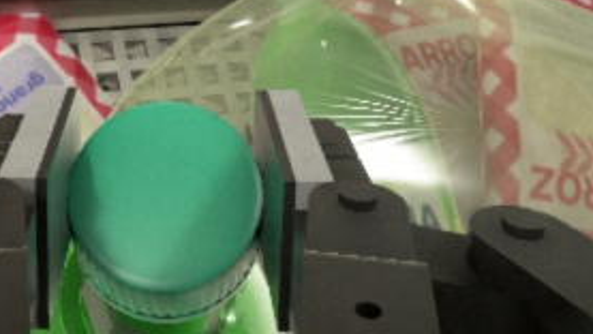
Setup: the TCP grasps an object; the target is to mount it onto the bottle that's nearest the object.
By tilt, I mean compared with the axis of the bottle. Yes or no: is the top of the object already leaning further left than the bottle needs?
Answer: yes
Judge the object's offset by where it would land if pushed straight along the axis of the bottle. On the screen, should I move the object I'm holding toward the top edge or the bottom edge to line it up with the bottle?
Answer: bottom
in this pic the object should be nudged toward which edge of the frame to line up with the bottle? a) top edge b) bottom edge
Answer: b
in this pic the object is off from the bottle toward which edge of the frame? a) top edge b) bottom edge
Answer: a
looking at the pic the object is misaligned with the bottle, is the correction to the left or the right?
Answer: to the right
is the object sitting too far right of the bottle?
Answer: no
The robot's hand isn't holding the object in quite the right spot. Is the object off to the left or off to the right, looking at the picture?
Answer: It's off to the left.
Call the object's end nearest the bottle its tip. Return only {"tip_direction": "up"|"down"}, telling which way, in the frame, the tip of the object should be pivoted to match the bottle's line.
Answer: {"tip_direction": "down"}
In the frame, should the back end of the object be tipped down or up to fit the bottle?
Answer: up
